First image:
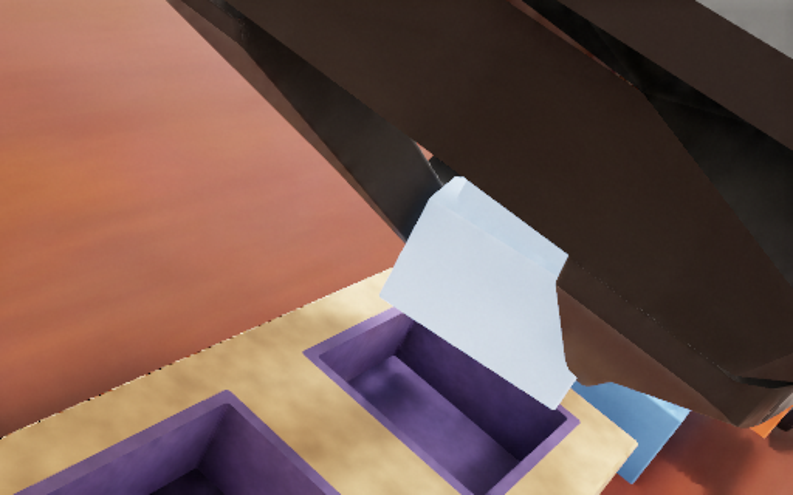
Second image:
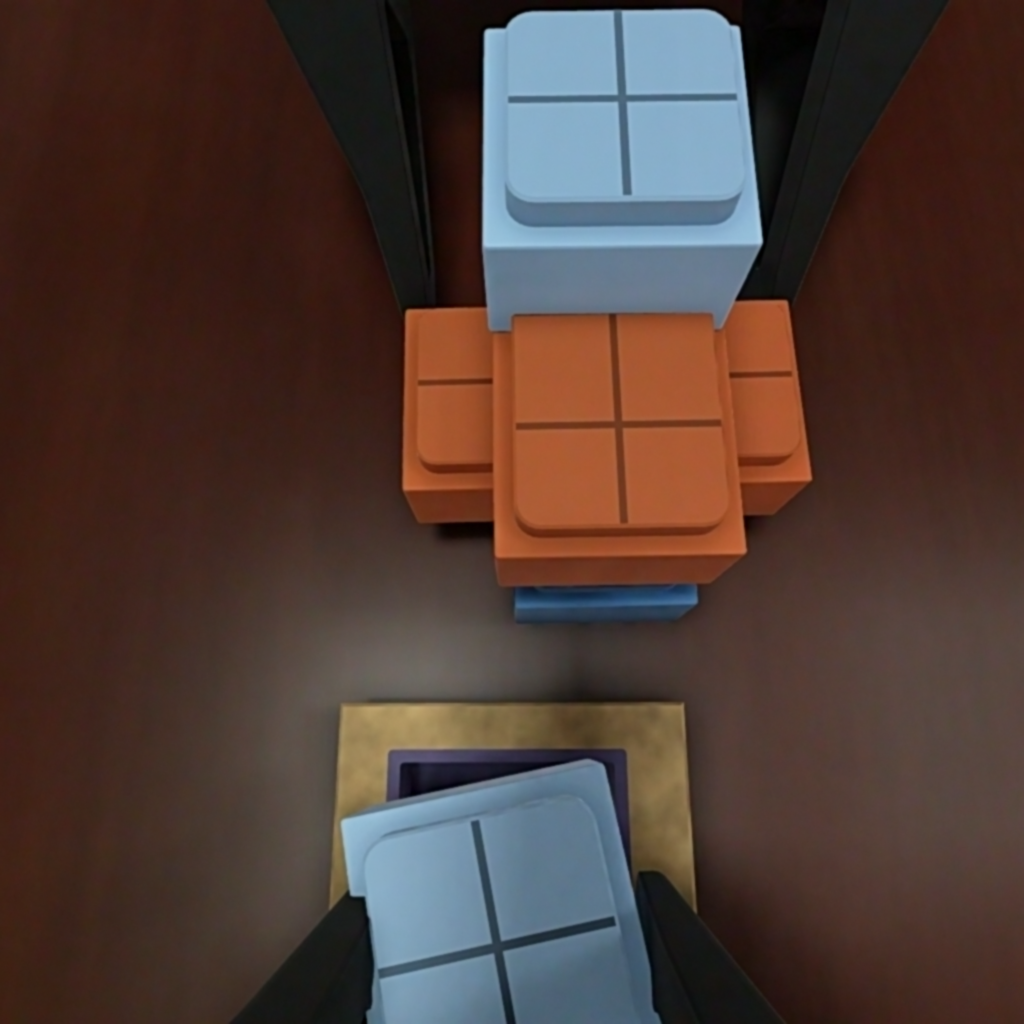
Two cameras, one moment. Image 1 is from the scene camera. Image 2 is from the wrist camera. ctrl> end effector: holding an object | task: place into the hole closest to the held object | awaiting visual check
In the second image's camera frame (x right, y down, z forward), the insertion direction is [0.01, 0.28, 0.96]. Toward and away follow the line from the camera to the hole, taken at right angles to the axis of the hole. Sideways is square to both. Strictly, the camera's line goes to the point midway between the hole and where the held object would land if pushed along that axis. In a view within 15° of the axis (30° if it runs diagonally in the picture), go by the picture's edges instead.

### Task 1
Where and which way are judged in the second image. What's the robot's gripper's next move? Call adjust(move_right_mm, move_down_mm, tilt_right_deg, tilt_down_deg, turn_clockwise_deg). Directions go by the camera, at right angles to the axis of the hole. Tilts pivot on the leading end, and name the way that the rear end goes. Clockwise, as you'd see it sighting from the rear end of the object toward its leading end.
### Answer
adjust(0.2, -0.1, 0, 0, 11)

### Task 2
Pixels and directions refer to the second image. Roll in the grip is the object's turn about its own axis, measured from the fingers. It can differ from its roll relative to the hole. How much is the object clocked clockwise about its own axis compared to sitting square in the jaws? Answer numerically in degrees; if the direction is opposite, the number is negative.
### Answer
-12
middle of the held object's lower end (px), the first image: (494, 312)
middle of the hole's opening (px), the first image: (448, 388)
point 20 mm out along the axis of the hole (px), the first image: (502, 302)
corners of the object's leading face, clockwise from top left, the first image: (377, 296), (445, 231), (596, 327), (554, 411)
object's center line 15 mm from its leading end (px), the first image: (537, 241)
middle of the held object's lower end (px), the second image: (503, 901)
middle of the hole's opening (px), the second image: (507, 878)
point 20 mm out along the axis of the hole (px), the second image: (504, 904)
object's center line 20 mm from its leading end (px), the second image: (498, 938)
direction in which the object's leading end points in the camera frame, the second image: [0.02, 0.28, 0.96]
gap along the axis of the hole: 17.7 mm
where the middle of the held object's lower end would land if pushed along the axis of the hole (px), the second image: (505, 879)
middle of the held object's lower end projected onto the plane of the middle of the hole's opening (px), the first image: (447, 388)
